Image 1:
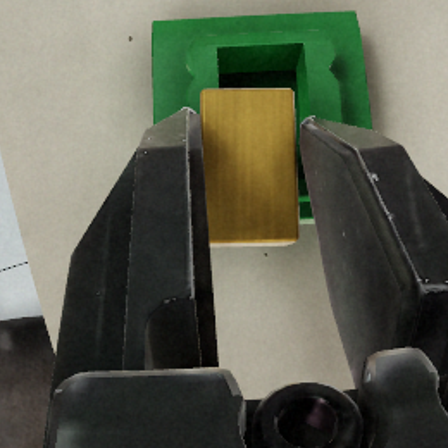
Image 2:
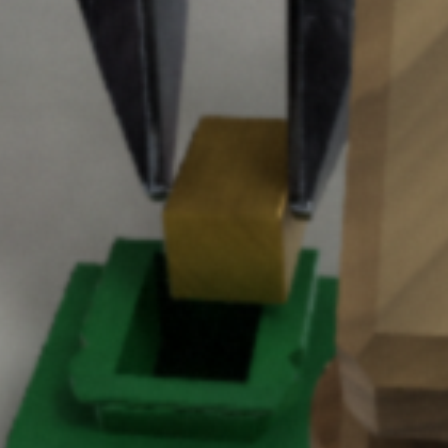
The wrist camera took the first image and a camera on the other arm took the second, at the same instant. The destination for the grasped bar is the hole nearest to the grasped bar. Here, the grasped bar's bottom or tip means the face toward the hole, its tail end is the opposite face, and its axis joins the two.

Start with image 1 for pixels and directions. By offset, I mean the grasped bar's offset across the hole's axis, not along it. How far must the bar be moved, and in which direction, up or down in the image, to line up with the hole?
13 mm up
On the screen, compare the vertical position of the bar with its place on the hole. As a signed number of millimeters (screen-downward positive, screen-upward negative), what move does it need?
-13 mm
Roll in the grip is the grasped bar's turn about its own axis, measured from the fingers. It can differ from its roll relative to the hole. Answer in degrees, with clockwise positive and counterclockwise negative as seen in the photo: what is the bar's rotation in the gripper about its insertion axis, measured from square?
+3°
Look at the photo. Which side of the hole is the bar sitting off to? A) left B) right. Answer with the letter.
A
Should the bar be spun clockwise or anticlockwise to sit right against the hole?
anticlockwise
